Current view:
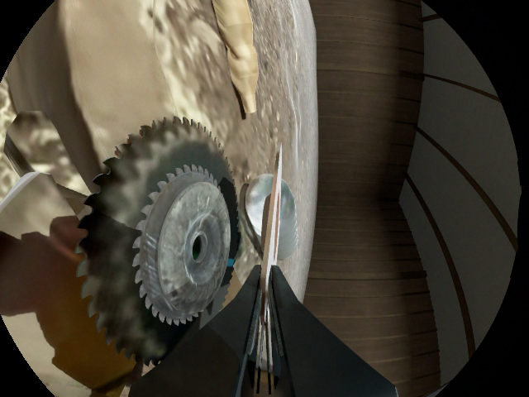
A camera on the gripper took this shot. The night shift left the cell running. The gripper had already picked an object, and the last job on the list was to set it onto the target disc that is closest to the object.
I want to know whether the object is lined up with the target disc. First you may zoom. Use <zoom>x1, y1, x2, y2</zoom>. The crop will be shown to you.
<zoom>60, 80, 340, 360</zoom>
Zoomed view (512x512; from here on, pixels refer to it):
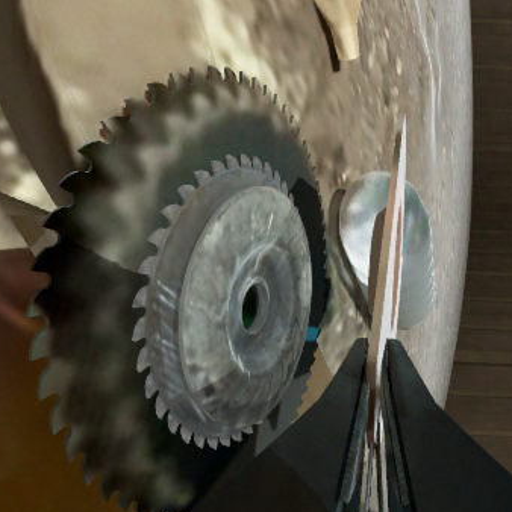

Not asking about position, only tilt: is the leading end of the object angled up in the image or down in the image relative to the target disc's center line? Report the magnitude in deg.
0 deg

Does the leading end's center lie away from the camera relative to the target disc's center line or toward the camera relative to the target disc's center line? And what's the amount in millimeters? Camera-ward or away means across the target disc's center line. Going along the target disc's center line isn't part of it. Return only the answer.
away, 13.4 mm

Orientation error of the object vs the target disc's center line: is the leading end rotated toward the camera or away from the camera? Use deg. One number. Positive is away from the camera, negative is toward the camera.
-7

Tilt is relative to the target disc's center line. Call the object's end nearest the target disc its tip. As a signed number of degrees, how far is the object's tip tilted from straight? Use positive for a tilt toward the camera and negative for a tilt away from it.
+7°
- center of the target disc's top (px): x=265, y=303
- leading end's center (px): x=374, y=264
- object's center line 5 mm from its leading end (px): x=388, y=265
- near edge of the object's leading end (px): x=368, y=259
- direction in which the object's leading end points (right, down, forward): [-0.99, -0.06, 0.11]
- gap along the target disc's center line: 37.0 mm
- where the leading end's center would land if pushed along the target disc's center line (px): x=286, y=257
